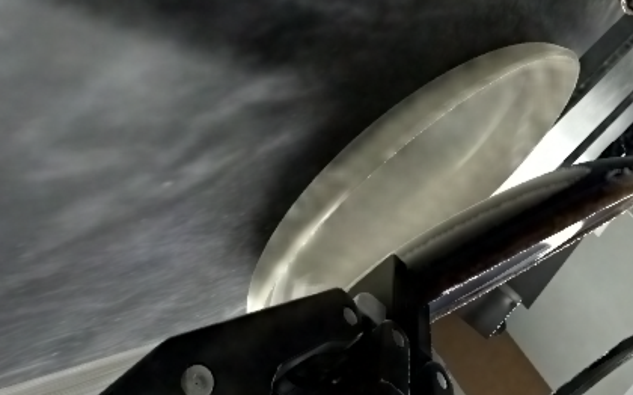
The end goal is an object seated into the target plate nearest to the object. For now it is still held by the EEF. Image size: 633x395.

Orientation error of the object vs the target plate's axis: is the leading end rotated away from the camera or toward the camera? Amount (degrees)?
1° away
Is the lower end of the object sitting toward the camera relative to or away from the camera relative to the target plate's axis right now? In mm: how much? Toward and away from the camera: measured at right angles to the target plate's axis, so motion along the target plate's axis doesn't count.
Unclear from this view: probably between 8.0 mm toward and 9.0 mm away. I'd look again from closer, or from another side.
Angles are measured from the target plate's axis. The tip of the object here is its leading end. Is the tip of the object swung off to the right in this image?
Yes.
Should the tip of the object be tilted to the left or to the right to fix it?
The tip should be tilted to the left.
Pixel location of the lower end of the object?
[483, 229]
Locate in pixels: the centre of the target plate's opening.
[449, 192]
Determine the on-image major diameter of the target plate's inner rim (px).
412
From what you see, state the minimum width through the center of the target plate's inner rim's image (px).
96
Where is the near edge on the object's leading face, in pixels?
[465, 206]
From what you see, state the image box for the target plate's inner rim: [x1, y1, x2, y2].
[262, 57, 576, 338]
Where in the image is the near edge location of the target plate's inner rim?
[408, 143]
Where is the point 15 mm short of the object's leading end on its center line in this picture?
[493, 255]
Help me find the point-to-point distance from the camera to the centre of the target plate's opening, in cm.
30.2 cm
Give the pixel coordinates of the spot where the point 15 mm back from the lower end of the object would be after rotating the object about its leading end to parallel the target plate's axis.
[500, 250]
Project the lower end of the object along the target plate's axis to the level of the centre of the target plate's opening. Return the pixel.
[450, 190]
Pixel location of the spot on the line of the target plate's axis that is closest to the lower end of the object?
[481, 231]
